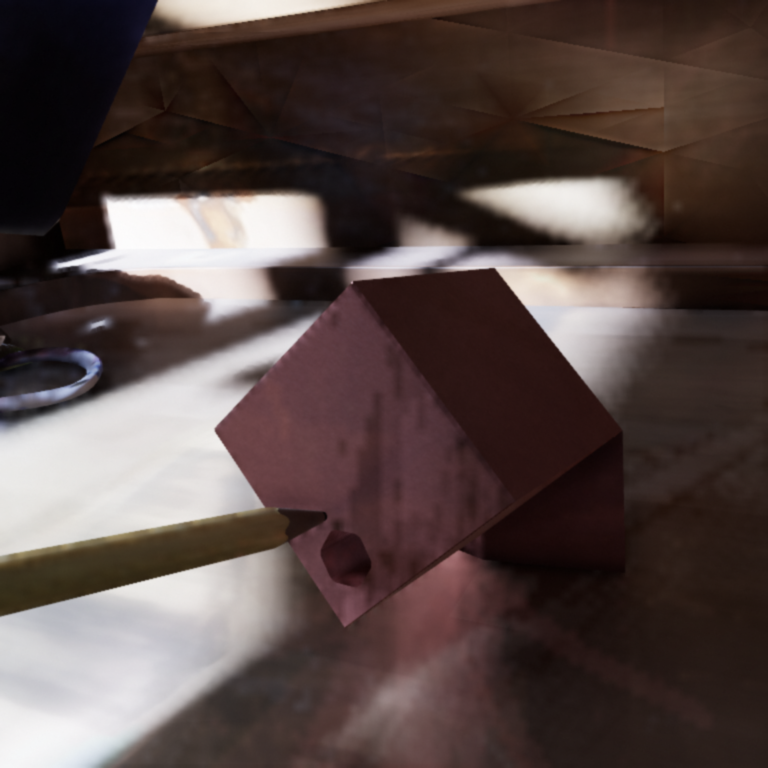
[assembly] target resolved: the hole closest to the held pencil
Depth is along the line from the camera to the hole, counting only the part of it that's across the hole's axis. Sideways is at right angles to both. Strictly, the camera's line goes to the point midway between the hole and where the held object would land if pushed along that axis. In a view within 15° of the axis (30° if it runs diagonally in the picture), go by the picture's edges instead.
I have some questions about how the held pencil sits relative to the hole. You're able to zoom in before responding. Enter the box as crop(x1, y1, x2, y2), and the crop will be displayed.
crop(180, 400, 400, 620)
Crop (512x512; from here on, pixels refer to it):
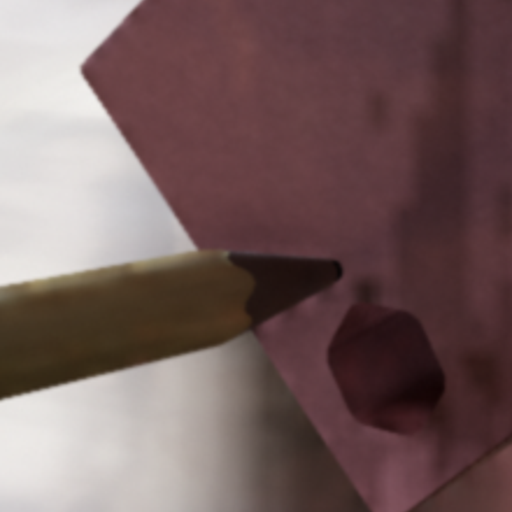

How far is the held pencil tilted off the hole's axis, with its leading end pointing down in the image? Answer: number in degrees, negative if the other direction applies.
8

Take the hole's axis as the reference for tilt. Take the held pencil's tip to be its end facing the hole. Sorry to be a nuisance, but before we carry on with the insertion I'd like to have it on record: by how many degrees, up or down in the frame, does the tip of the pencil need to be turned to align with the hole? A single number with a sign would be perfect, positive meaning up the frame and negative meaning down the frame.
+8°

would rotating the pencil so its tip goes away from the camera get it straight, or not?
no

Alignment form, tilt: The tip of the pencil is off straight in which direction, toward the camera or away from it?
The tip is off straight by 4° away from the camera.

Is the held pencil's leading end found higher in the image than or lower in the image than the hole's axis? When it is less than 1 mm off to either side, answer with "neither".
higher

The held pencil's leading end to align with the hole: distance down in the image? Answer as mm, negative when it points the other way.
9.1

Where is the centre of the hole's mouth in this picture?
(384, 368)

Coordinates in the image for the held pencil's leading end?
(336, 270)

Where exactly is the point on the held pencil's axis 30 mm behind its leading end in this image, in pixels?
(91, 323)

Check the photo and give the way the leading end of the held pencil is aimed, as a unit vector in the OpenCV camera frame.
[0.52, 0.00, 0.85]

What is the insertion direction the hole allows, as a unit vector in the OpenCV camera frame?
[0.52, -0.15, 0.84]

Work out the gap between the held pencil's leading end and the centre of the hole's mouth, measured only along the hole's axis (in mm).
1.6 mm

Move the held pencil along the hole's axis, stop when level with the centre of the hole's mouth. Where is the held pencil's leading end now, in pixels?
(347, 264)
